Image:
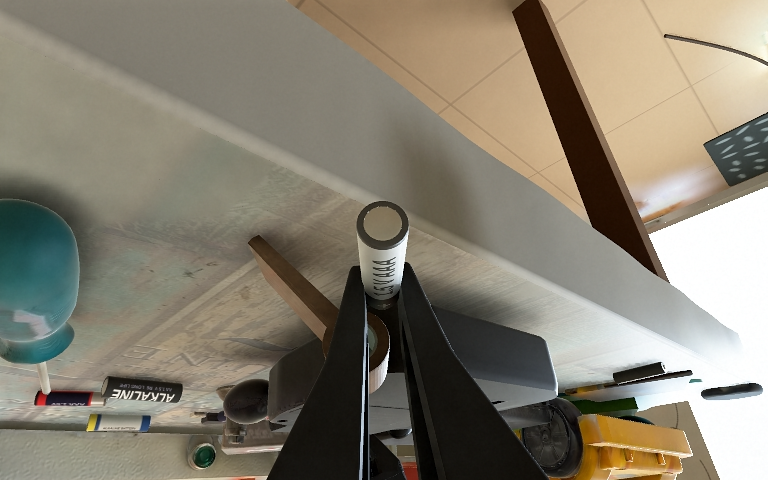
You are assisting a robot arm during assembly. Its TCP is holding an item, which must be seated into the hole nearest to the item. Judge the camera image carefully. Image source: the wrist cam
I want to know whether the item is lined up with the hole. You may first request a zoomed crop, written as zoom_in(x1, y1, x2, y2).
zoom_in(250, 180, 480, 410)
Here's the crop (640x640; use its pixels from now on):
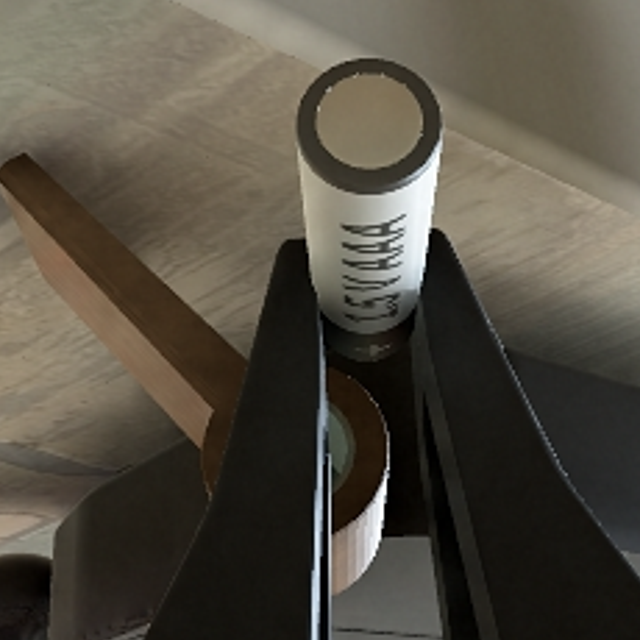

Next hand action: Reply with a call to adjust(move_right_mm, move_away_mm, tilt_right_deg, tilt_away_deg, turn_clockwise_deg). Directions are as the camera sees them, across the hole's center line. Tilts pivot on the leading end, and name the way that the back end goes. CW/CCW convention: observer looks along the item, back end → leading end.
adjust(-7.9, -7.0, 1, 6, 0)

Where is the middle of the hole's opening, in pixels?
[295, 448]

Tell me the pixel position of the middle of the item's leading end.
[366, 317]

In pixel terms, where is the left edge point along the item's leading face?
[317, 319]

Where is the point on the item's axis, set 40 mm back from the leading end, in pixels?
[368, 145]

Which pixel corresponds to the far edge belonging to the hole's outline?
[294, 399]

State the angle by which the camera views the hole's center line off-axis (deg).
18 degrees

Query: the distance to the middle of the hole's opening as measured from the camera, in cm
14.2 cm

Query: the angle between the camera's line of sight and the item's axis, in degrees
18 degrees

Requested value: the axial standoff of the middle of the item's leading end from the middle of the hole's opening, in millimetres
20.1 mm

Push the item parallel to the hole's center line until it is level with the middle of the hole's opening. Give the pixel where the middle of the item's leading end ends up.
[363, 387]

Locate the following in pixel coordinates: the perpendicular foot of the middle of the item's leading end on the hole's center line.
[288, 385]
